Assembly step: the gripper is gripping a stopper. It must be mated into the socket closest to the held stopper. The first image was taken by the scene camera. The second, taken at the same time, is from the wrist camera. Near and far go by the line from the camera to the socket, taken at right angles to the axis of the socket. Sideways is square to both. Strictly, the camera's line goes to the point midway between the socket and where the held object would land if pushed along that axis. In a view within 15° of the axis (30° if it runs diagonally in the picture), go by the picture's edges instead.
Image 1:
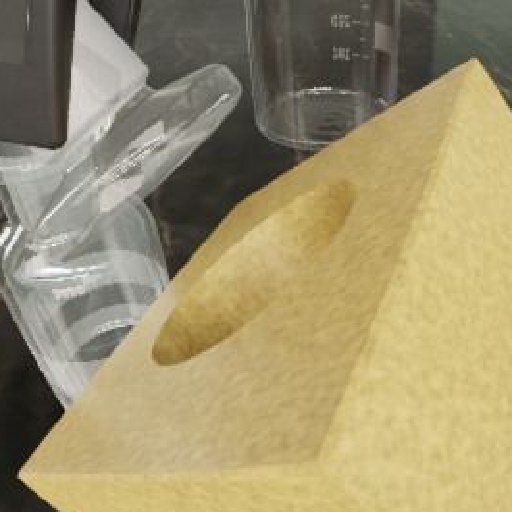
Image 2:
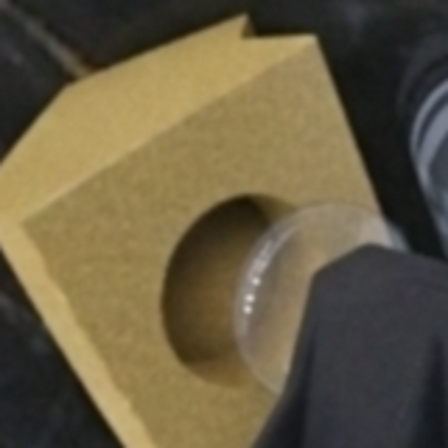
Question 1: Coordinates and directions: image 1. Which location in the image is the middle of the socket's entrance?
(249, 266)

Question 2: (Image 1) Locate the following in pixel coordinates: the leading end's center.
(147, 175)

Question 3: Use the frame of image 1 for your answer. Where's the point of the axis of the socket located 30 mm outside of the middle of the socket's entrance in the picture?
(116, 110)

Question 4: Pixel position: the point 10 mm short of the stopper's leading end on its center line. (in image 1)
(103, 125)

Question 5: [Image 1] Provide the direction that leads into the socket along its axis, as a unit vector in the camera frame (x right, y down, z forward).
[0.61, 0.75, 0.26]

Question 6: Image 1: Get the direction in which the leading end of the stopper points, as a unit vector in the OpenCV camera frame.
[0.59, 0.72, 0.37]

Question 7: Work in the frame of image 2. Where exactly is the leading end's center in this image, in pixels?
(321, 303)

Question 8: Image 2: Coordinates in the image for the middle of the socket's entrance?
(249, 292)

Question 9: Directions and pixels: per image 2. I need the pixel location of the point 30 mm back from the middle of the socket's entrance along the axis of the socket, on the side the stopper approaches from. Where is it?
(344, 329)

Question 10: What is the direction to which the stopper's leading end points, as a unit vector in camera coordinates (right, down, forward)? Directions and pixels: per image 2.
[-0.59, -0.11, 0.80]

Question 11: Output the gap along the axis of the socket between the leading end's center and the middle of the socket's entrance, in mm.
20

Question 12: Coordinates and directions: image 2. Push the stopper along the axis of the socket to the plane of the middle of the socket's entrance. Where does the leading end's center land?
(261, 281)

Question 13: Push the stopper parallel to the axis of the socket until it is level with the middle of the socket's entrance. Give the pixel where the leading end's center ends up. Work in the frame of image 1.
(234, 275)

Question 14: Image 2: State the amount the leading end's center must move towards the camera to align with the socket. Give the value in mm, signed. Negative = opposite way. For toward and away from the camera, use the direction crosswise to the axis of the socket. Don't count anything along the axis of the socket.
2

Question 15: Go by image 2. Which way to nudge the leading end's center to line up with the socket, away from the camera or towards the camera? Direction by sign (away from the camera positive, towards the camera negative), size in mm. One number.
-2

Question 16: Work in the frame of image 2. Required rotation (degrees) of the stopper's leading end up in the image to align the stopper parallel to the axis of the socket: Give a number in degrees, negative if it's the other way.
0

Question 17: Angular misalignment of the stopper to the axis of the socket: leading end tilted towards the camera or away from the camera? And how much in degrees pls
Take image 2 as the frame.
6 degrees away

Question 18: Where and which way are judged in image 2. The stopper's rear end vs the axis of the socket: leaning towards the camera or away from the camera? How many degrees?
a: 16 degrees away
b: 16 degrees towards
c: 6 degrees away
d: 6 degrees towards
d
